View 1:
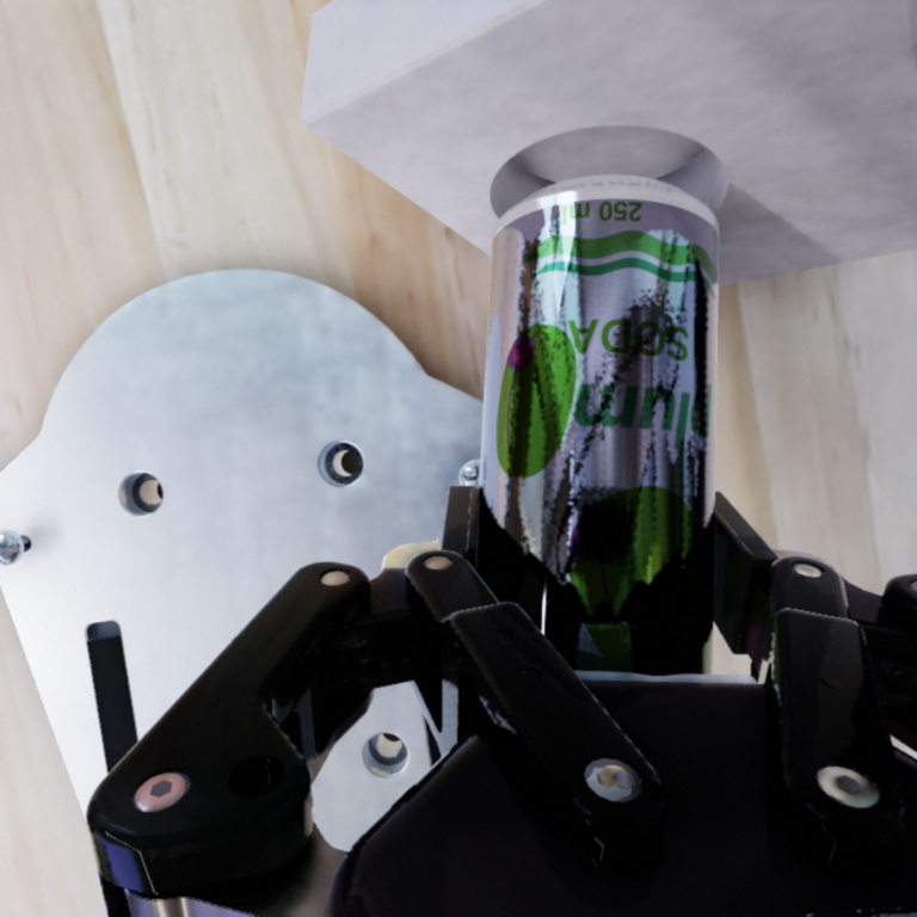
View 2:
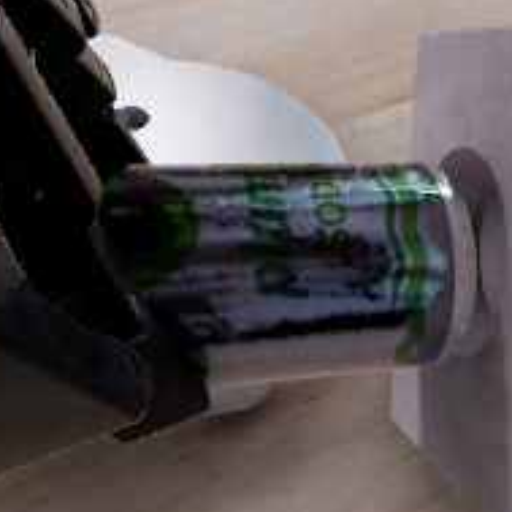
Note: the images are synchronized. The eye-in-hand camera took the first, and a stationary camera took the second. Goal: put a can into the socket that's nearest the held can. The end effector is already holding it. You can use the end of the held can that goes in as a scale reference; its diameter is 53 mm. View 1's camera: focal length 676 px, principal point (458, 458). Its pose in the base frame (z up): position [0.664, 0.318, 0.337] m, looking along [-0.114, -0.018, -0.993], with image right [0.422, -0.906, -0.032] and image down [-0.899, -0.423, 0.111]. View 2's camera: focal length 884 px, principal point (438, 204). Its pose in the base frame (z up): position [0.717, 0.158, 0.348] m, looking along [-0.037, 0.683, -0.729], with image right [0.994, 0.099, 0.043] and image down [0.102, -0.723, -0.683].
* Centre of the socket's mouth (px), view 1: (604, 199)
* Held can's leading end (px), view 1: (602, 220)
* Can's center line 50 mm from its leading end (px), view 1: (595, 424)
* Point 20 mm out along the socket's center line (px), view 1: (601, 279)
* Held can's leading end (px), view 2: (443, 261)
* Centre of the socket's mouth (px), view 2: (458, 250)
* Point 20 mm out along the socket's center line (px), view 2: (388, 250)
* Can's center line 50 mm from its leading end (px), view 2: (254, 272)
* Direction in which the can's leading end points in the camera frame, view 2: [0.93, -0.03, 0.37]
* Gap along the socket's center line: 3.3 mm
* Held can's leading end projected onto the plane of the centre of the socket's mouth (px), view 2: (454, 260)
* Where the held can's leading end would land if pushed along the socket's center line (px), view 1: (602, 208)
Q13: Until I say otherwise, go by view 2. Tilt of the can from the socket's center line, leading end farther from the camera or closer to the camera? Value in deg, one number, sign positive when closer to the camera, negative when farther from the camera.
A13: 2
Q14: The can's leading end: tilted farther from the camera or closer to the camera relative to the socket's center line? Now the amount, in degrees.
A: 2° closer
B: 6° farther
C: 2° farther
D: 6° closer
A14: A
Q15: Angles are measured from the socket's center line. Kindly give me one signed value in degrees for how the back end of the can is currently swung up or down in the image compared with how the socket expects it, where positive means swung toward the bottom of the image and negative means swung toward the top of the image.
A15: +3°
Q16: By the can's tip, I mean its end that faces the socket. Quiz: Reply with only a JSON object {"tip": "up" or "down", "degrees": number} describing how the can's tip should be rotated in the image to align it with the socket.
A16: {"tip": "down", "degrees": 3}
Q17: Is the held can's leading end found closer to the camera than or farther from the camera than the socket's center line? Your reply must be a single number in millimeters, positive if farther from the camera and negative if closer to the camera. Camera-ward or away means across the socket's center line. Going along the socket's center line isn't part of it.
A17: 2.6
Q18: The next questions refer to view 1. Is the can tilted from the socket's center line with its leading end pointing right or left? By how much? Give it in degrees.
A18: 0°
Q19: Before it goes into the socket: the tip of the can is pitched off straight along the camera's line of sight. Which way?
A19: Toward the lens
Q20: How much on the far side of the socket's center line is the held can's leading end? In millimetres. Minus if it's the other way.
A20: 3.7
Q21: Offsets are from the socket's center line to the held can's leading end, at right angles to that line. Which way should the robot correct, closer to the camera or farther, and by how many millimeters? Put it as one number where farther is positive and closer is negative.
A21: -3.7 mm
